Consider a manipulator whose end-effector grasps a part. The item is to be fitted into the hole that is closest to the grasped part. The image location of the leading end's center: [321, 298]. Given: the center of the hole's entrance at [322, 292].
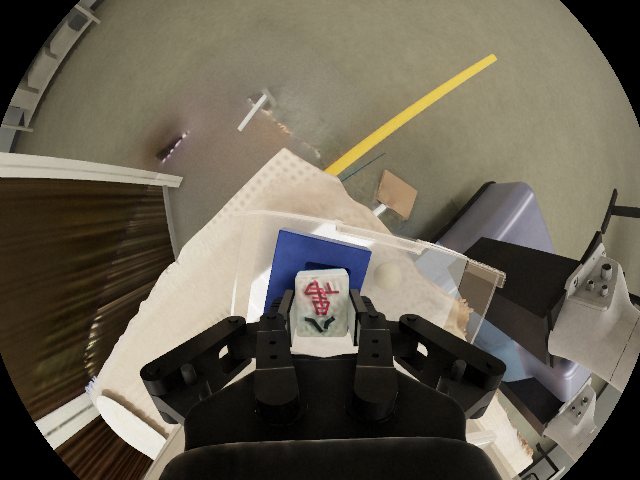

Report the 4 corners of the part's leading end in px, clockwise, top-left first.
[297, 267], [345, 267], [344, 325], [298, 325]

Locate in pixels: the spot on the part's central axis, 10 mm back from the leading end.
[321, 302]

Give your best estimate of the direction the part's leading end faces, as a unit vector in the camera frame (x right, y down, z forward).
[0.00, -0.09, 1.00]

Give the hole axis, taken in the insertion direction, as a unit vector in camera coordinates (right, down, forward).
[0.00, -0.14, 0.99]

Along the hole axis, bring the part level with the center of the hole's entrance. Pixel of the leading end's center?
[321, 292]

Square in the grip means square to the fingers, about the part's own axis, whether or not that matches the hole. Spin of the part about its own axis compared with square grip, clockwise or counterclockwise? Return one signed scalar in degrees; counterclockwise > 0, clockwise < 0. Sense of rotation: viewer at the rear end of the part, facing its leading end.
0

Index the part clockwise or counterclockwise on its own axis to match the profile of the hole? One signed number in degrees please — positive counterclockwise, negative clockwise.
-14

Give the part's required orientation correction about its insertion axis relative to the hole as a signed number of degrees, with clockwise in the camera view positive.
14°

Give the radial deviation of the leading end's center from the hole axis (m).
0.000
